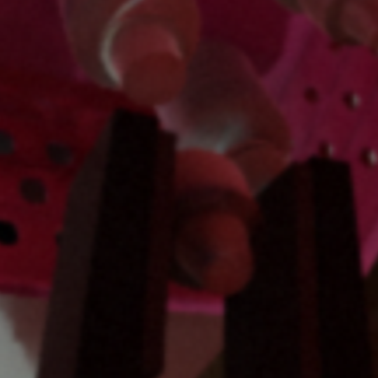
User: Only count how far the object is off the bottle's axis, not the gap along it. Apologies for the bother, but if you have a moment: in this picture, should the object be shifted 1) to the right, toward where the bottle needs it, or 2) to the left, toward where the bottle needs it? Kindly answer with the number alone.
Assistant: 1
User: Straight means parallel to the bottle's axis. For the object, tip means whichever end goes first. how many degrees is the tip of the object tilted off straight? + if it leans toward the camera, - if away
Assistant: -16°
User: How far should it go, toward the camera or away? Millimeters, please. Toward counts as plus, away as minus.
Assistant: +2 mm
